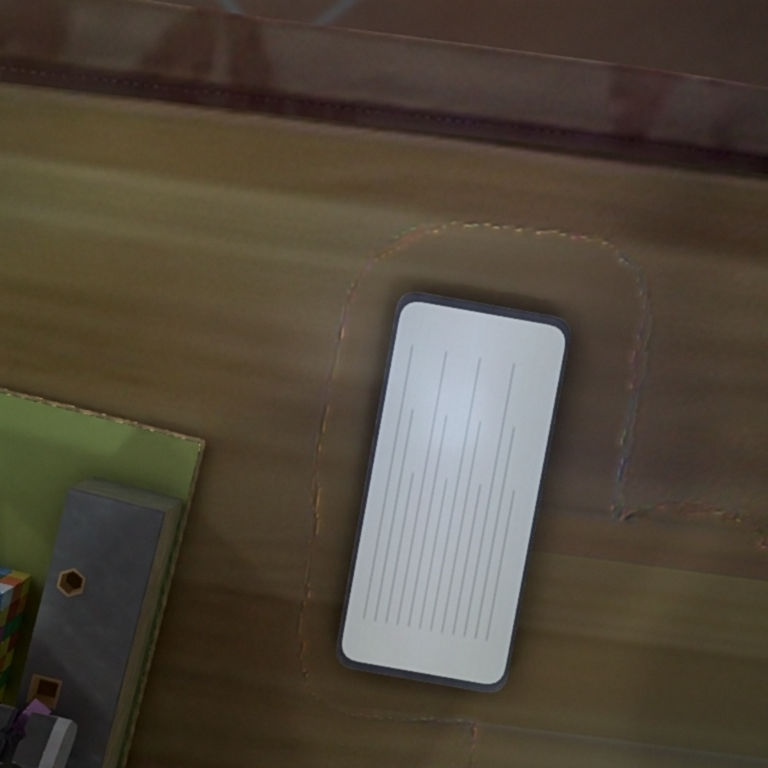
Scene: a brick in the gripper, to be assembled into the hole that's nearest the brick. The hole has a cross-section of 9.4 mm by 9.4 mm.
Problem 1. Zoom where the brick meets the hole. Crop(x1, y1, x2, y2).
crop(0, 660, 100, 760)
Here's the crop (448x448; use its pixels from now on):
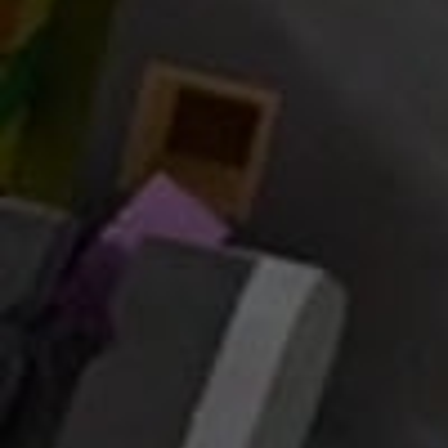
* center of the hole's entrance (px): (197, 141)
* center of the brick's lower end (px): (166, 234)
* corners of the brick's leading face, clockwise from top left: (160, 170), (231, 229), (172, 298), (101, 239)
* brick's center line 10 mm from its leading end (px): (119, 287)
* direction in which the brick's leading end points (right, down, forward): [-0.01, -0.05, 1.00]
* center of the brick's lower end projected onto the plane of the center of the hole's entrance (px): (228, 169)
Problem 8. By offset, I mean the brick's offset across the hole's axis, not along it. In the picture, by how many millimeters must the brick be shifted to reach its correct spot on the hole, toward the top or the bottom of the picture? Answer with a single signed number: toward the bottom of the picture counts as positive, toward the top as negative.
-2.5 mm
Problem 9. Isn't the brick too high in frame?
No
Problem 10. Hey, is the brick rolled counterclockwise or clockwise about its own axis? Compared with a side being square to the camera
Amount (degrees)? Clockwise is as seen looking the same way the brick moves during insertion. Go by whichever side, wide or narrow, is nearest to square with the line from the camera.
counterclockwise, 1 degree
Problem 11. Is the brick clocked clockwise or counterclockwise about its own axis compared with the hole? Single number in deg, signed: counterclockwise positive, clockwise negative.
-27
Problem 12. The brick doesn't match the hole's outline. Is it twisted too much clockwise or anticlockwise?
clockwise
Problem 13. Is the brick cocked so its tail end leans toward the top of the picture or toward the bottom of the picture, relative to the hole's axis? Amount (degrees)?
down, 1 degree
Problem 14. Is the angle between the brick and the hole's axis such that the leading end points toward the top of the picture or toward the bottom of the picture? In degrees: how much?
up, 1 degree
